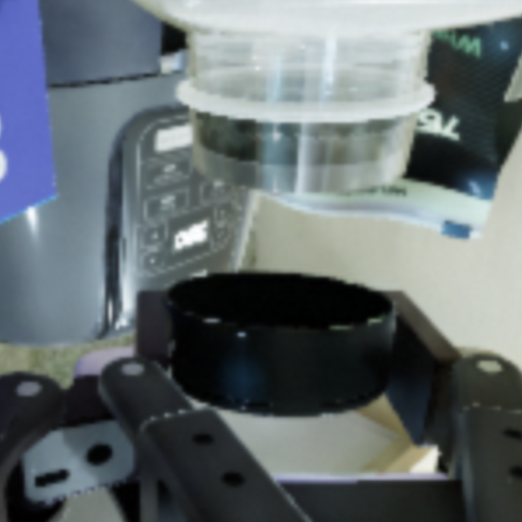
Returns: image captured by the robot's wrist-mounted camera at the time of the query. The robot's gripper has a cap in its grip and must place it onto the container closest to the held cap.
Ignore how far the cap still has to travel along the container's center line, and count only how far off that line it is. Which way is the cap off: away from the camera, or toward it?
toward
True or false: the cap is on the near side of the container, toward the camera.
True
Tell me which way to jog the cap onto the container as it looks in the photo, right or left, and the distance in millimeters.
Right, 3 millimeters
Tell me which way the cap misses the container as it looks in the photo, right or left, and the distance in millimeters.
Left, 3 millimeters
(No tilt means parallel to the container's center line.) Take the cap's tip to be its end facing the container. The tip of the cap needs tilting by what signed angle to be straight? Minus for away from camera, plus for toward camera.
+12°
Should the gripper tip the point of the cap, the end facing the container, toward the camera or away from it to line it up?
Toward the camera
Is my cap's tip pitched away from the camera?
Yes.
